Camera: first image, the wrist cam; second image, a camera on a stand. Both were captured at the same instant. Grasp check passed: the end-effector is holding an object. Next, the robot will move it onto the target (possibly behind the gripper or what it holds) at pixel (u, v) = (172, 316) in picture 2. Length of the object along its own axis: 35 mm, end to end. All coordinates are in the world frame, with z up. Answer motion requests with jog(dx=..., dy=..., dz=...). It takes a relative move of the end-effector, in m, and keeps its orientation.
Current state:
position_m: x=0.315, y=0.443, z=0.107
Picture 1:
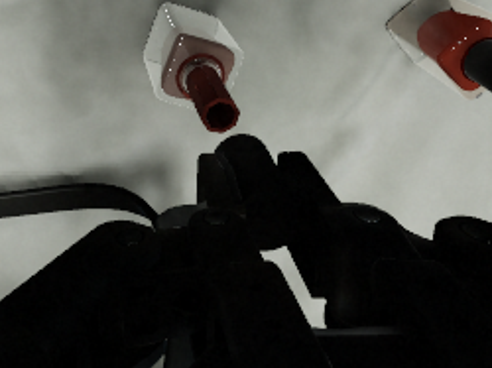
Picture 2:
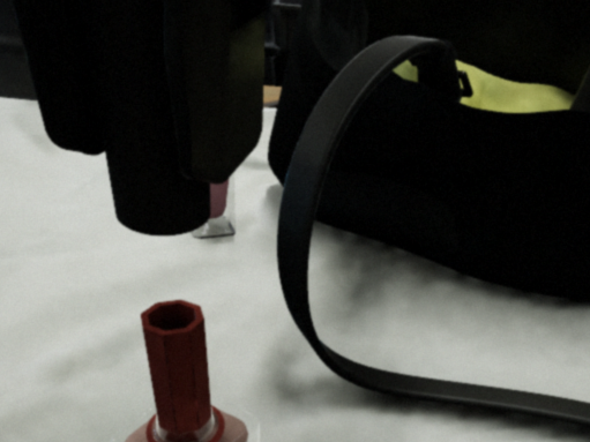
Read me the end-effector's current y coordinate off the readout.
0.443
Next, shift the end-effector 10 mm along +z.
jog(dx=0.000, dy=0.000, dz=0.010)
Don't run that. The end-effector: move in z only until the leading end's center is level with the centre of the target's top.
jog(dx=0.000, dy=0.000, dz=-0.020)
